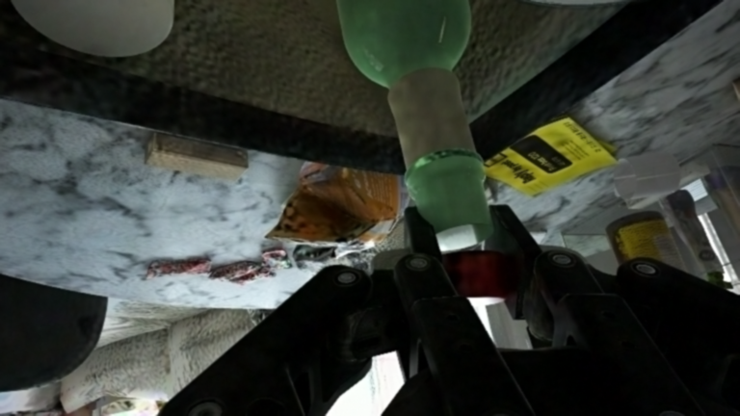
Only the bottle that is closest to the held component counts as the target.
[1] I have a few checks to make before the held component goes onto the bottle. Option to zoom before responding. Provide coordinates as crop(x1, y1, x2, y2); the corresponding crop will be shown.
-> crop(400, 220, 530, 350)
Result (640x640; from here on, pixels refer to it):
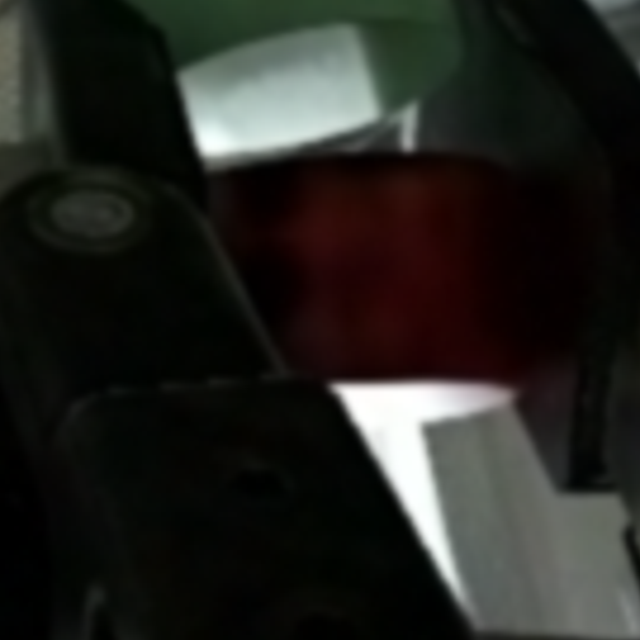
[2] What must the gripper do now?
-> Tilt the held component's back end 7 degrees to the right and 4 degrees toward the viewer, pivoting on its leading end. Then push it straight on.
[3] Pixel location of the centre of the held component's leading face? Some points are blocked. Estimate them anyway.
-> [318, 194]
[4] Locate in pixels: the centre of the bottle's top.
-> [294, 92]
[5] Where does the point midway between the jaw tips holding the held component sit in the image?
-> [263, 51]
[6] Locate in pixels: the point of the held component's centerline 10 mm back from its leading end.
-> [335, 354]
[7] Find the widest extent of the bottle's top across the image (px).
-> 346 px
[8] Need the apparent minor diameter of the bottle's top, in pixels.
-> 112 px
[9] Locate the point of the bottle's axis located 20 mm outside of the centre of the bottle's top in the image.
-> [369, 399]
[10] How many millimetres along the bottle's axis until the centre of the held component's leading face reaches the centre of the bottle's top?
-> 6.8 mm
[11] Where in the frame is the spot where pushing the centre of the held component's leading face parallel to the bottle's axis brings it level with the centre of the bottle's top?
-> [293, 94]
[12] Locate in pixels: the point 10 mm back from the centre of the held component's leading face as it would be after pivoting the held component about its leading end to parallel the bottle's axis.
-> [355, 349]
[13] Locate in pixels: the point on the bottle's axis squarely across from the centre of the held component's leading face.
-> [319, 192]
